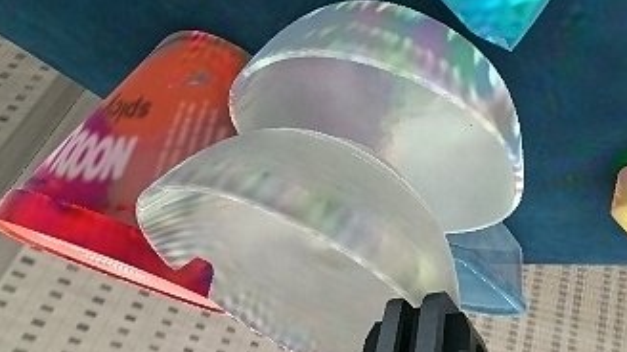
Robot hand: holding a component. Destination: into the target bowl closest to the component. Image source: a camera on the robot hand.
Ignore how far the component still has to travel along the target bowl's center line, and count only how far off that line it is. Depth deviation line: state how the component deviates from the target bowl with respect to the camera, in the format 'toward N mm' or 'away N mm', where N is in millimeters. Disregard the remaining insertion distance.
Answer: away 10.7 mm

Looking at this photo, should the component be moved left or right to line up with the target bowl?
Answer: It should be moved right.

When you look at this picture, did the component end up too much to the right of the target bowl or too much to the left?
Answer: left

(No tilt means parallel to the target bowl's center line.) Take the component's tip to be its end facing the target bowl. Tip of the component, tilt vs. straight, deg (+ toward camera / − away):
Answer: -11°

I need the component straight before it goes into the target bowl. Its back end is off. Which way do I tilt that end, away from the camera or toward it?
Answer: Away from the camera.

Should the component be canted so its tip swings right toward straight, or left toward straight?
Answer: Left

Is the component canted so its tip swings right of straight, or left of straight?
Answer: Right
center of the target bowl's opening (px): (369, 164)
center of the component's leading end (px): (355, 188)
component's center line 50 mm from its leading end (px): (294, 288)
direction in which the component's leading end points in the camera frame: [0.40, -0.71, 0.58]
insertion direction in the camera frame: [0.31, -0.86, 0.41]
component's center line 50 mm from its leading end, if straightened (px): (311, 302)
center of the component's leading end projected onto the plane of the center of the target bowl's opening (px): (361, 173)
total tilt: 14 degrees
